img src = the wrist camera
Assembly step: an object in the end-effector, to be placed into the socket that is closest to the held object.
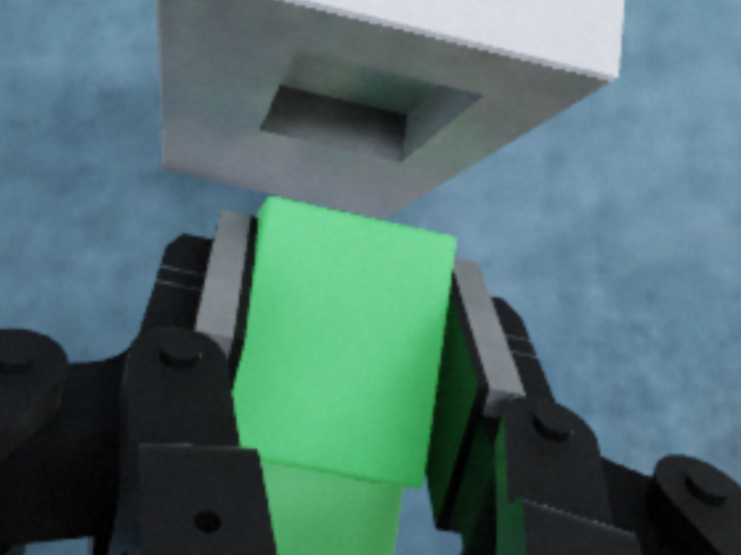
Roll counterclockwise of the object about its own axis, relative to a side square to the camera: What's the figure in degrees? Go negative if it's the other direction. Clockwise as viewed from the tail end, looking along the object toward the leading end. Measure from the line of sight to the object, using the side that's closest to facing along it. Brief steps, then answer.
Across its leading end, its midline runs from [250, 218] to [412, 254]
Square to the camera, that would run from [250, 220] to [414, 253]
So it's rolled about 8° clockwise
Answer: -8

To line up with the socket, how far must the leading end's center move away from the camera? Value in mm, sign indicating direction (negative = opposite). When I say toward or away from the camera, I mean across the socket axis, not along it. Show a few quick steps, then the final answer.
Leading end at [332, 236], socket at [355, 115]
Gap along the axis ≈ 22.3 mm
Pushed straight in, it lands at [354, 120]
Its miss has a component of 5.7 px away from the camera
Scale that way ≈ 1.28 px/mm
Offset = 5.7 / 1.28 = 4.5 mm
Answer: -4.5
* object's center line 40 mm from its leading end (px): [285, 477]
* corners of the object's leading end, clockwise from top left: [266, 192], [458, 235], [379, 268], [238, 237]
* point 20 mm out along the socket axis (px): [334, 220]
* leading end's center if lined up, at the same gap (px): [332, 233]
